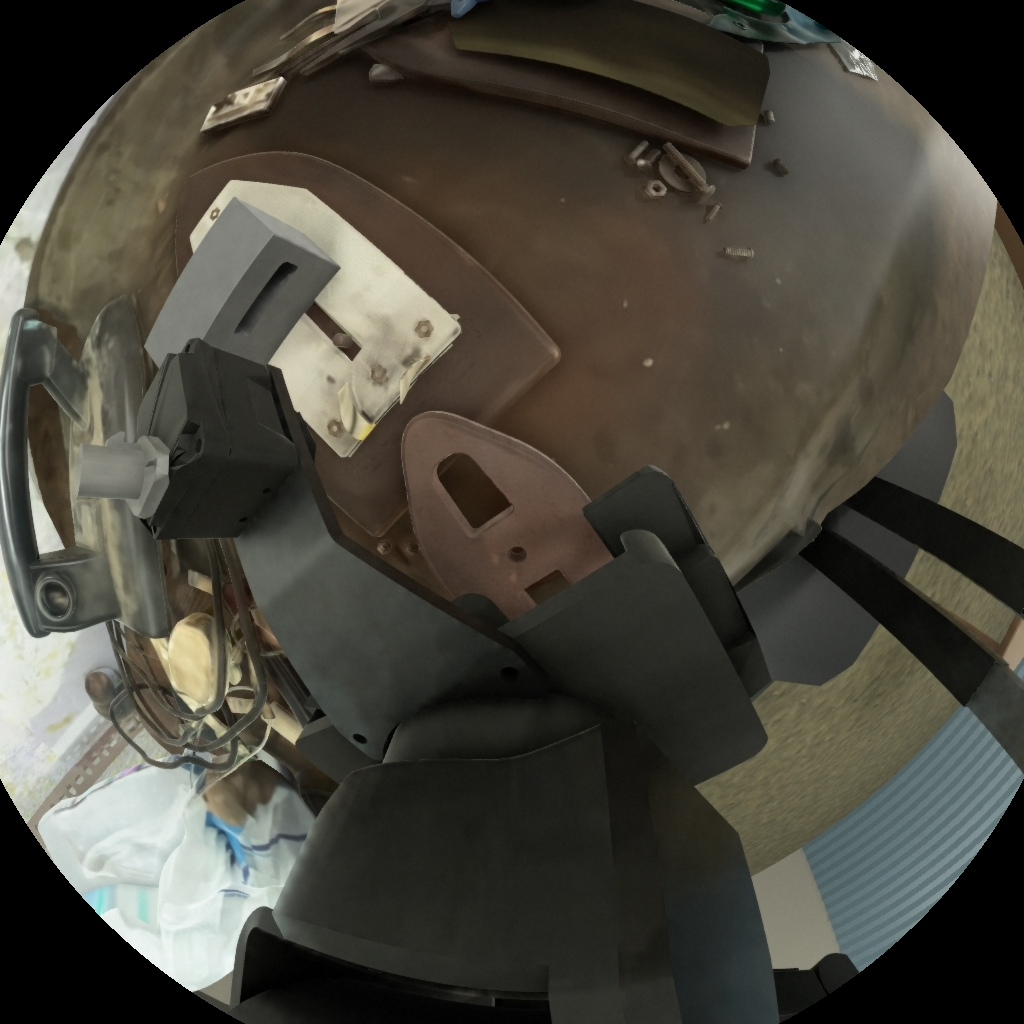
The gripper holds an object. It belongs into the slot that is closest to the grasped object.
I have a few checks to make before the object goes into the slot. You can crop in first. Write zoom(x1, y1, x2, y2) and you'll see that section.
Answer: zoom(90, 130, 660, 700)
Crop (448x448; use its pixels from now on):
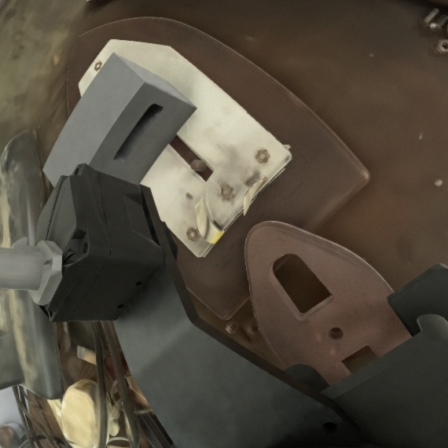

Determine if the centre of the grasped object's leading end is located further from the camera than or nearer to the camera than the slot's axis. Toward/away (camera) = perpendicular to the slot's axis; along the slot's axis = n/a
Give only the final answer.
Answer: further

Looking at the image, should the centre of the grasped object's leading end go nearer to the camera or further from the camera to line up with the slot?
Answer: nearer

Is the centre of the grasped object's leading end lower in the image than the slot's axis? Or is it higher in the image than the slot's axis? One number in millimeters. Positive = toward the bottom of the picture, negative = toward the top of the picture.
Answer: -9.5

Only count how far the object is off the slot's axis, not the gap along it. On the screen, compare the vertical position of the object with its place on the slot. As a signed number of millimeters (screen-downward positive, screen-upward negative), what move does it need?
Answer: +9.5 mm

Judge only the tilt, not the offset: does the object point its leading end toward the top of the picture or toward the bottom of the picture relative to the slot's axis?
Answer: up

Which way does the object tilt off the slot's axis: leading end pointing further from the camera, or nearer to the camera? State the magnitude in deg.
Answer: 4.0° nearer

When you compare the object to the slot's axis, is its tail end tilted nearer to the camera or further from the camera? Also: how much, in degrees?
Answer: 4.0° further
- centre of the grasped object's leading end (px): (254, 225)
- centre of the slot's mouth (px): (136, 133)
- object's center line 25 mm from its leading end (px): (285, 265)
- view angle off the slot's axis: 54.8°
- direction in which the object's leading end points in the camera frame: [-0.58, -0.77, -0.26]
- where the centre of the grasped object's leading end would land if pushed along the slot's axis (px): (163, 133)
